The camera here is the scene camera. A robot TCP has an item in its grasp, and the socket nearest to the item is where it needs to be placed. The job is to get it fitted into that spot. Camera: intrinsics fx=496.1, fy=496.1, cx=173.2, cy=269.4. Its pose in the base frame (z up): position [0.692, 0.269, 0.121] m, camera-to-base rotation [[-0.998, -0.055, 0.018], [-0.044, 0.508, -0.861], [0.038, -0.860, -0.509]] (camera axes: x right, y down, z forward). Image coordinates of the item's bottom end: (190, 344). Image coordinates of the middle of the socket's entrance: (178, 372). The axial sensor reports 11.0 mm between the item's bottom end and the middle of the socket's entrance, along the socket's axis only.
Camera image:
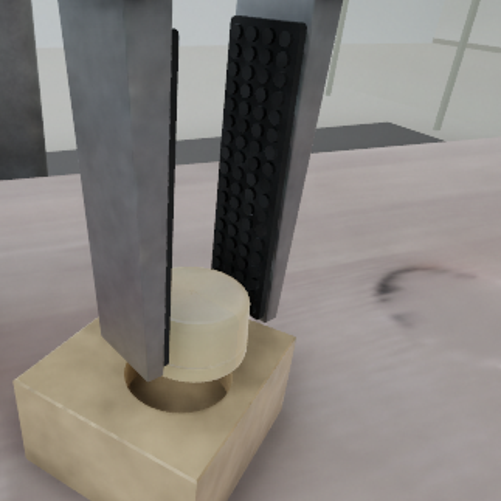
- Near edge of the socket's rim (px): (175, 413)
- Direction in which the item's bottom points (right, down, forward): [-0.03, 0.86, 0.51]
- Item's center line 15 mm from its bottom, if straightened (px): (193, 299)
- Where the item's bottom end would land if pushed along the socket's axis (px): (188, 375)
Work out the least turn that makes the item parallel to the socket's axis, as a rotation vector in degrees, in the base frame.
[0, 0, 0]
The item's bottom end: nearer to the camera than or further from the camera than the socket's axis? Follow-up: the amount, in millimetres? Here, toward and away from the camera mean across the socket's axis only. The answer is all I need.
Nearer, 0.9 mm
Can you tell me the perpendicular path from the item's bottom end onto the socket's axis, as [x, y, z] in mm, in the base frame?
[2.9, -0.9, 0.0]
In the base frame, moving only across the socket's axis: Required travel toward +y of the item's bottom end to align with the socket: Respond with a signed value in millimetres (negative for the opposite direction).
-0.9
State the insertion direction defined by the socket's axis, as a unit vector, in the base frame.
[0.00, 0.00, -1.00]
